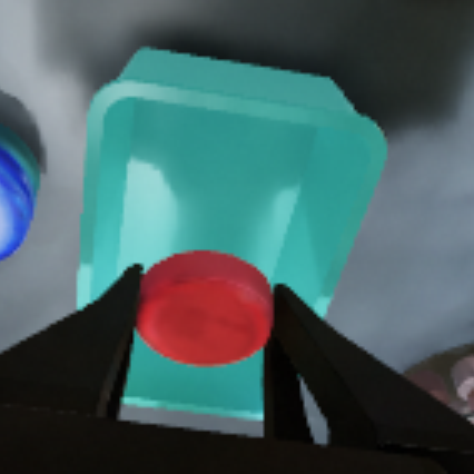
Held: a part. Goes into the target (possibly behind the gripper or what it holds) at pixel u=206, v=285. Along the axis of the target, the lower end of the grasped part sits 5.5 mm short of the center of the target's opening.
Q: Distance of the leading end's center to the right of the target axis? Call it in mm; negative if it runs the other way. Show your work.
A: Leading end at (204, 297), target at (206, 285)
Gap along the axis ≈ 5.5 mm
Pushed straight in, it lands at (205, 283)
Its miss has a component of 0.7 px to the left
Scale that way ≈ 3.74 px/mm
Offset = 0.7 / 3.74 = 0.2 mm
Final answer: -0.2

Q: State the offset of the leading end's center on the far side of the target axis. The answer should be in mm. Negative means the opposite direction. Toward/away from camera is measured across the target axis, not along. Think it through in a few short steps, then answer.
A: Leading end at (204, 297), target at (206, 285)
Gap along the axis ≈ 5.5 mm
Pushed straight in, it lands at (205, 283)
Its miss has a component of 1.8 px nearer to the camera
Scale that way ≈ 2.81 px/mm
Offset = 1.8 / 2.81 = 0.6 mm
Final answer: -0.6
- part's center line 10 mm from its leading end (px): (203, 327)
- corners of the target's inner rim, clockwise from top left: (104, 91), (380, 135), (273, 414), (83, 390)
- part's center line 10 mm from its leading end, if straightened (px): (204, 324)
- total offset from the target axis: 0.7 mm
